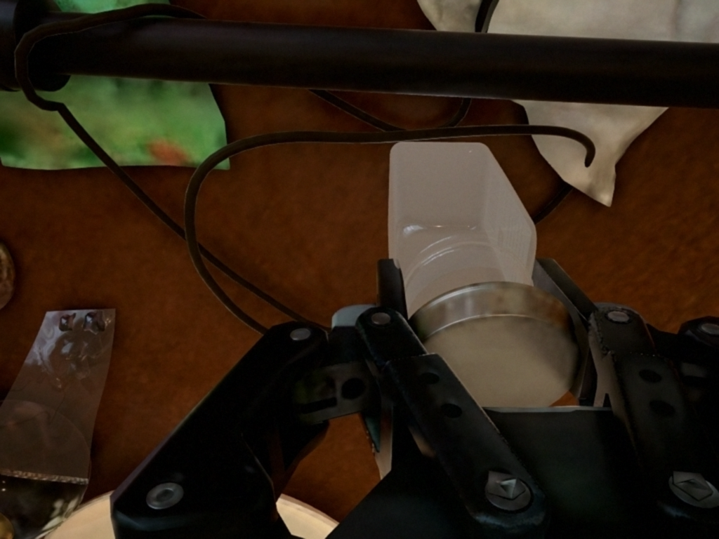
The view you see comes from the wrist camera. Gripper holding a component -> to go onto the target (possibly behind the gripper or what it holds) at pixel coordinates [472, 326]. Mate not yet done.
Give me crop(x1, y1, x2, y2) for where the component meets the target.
crop(340, 240, 590, 490)
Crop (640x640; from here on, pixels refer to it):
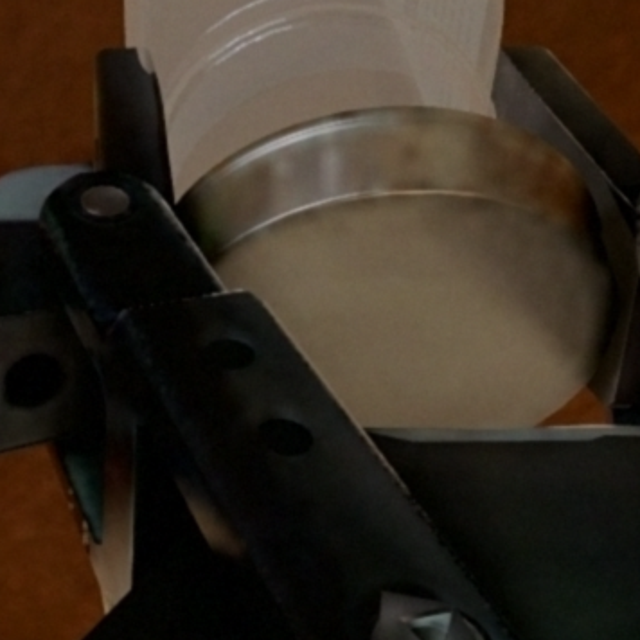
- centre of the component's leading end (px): (369, 264)
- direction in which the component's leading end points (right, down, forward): [0.01, -0.66, 0.75]
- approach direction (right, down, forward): [0.01, -0.49, 0.87]
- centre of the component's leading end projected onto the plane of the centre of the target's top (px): (358, 228)

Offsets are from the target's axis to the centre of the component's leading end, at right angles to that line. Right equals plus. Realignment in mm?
-1.7 mm

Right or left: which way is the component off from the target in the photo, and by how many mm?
Right, 1.7 mm

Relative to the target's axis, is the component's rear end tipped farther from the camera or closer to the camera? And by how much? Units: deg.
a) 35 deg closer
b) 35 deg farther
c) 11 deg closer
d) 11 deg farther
d

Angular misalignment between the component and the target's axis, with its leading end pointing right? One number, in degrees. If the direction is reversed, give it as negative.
+4

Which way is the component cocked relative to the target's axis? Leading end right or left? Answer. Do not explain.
right

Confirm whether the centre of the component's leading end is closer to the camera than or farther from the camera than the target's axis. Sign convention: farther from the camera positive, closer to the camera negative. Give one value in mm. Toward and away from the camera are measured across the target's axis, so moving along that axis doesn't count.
+1.7

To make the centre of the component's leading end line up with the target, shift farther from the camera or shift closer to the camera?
closer
